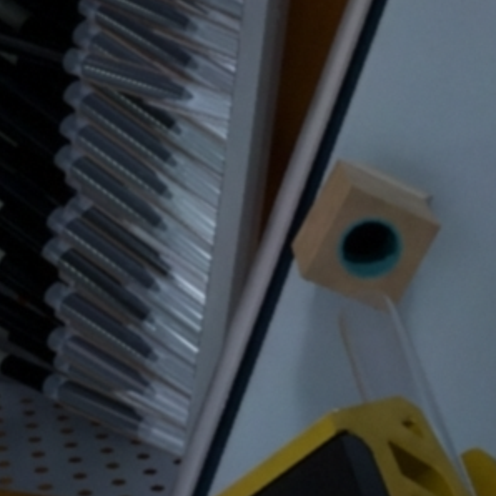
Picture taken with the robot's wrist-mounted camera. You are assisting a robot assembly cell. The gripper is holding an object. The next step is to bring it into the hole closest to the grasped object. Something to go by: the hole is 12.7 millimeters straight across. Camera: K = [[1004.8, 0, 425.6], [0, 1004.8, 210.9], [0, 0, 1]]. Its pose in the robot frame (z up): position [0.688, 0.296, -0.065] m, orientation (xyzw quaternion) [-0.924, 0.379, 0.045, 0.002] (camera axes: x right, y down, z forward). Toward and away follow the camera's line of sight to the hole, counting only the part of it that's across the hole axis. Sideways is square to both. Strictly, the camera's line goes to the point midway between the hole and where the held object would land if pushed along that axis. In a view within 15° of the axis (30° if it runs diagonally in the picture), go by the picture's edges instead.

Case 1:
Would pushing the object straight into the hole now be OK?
No. Tilt the object's back end 4° toward the camera, pivoting on its leading end. Move the object 6 mm right and 1 mm toward the camera. Then guide it straight in.
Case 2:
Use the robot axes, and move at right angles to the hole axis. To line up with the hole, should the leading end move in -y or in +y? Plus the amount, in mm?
2 mm -y
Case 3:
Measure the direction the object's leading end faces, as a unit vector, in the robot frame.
[0.04, 0.48, -0.88]
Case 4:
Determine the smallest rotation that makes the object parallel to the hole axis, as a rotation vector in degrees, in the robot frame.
[-4, 2, 1]
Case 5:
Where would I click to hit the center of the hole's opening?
(370, 248)
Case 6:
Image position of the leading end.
(366, 313)
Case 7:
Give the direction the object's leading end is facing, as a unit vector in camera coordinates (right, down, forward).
[-0.23, -0.40, 0.89]
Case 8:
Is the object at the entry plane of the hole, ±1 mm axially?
No
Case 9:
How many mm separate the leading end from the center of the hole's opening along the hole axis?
27 mm
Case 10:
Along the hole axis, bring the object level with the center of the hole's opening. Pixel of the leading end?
(345, 261)
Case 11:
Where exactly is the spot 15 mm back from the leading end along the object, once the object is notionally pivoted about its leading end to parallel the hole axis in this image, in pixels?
(379, 348)
